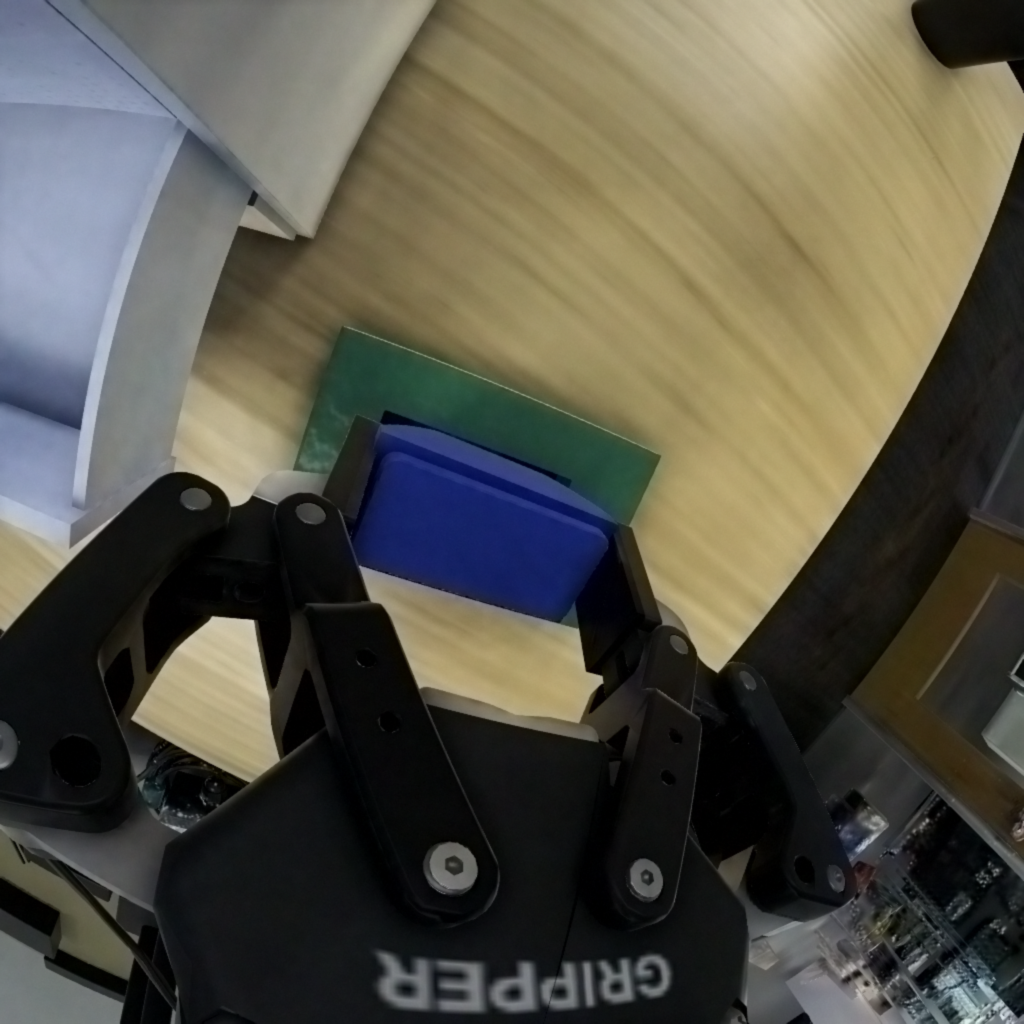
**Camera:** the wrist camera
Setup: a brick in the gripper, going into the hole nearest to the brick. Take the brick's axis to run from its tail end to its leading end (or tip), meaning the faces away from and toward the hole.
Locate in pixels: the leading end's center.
(467, 506)

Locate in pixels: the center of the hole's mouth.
(463, 493)

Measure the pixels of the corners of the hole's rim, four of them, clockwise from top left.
(384, 409), (572, 480), (533, 567), (350, 507)

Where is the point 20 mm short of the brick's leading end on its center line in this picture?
(482, 541)

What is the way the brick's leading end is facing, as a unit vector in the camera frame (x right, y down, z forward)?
[-0.24, -0.43, 0.87]

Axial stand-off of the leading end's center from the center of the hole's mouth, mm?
26 mm

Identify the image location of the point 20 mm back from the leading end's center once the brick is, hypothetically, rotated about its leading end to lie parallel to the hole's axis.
(477, 532)

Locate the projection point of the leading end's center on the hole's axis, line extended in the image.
(473, 520)

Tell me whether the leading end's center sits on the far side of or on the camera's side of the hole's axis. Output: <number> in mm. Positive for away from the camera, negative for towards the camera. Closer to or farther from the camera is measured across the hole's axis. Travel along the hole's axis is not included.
-4

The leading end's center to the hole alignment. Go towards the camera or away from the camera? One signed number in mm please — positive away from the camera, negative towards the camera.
+4

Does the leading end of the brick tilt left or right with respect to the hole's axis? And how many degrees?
left, 1°

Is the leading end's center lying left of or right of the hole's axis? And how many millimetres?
0 mm

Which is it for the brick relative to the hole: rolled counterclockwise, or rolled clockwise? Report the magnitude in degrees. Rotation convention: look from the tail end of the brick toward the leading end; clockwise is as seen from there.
clockwise, 3°

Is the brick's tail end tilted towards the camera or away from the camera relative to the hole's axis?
away

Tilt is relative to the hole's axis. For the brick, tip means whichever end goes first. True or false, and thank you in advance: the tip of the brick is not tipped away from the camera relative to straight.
True

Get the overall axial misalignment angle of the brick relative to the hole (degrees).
8°
